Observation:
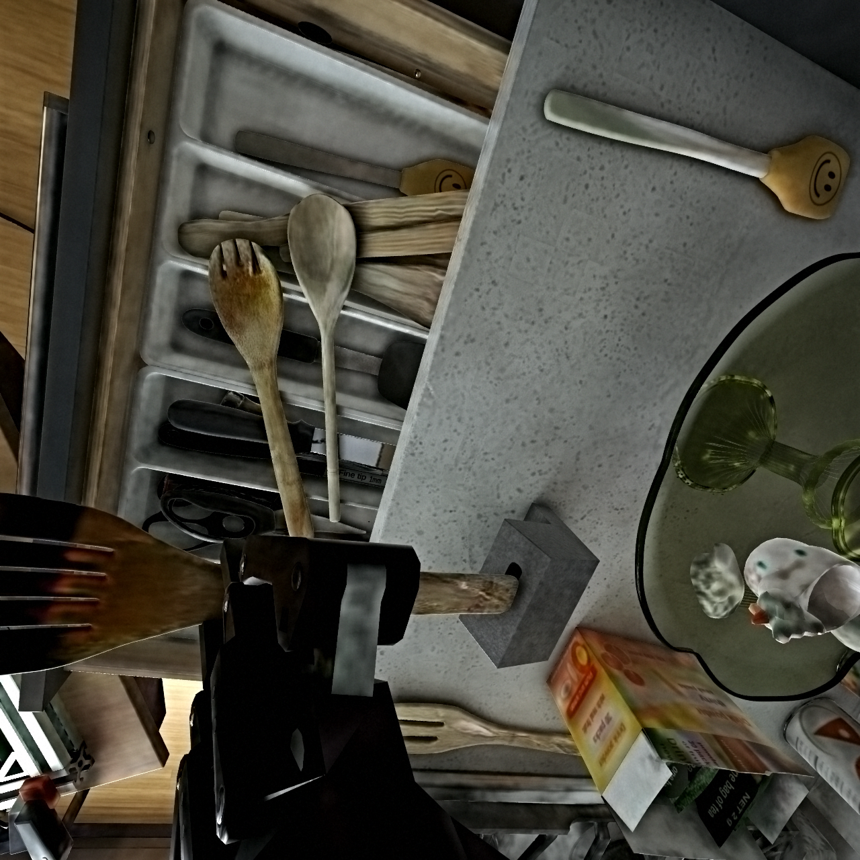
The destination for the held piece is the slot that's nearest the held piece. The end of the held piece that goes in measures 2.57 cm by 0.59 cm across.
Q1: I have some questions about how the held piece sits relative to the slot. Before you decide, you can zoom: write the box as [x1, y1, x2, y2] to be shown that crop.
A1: [360, 510, 560, 710]
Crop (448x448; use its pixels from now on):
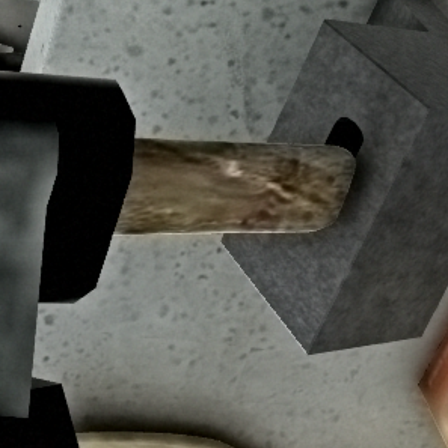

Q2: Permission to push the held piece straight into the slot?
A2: Not yet. Roll the held piece 7.1° clockwise, as seen from its tail end. Shift the held piece 5.9 mm toward the top of the picture and 6.4 mm away from the viewer. Then push it straight in.

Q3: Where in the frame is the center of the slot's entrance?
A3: (331, 166)

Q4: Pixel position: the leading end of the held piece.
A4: (344, 188)

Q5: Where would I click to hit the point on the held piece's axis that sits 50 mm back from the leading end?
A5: (213, 187)

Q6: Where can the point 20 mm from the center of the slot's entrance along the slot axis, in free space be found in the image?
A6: (283, 166)

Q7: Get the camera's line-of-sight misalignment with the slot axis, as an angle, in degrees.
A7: 42.2°

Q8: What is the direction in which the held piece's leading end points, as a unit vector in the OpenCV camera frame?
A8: [0.78, 0.22, 0.58]

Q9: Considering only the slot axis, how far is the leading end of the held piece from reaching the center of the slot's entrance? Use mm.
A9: 2.2 mm

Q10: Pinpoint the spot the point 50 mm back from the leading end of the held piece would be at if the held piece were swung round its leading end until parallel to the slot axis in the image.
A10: (212, 190)

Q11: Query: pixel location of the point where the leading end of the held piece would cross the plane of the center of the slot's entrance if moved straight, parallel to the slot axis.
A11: (349, 188)

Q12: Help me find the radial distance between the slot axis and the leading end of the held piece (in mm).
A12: 8.7 mm
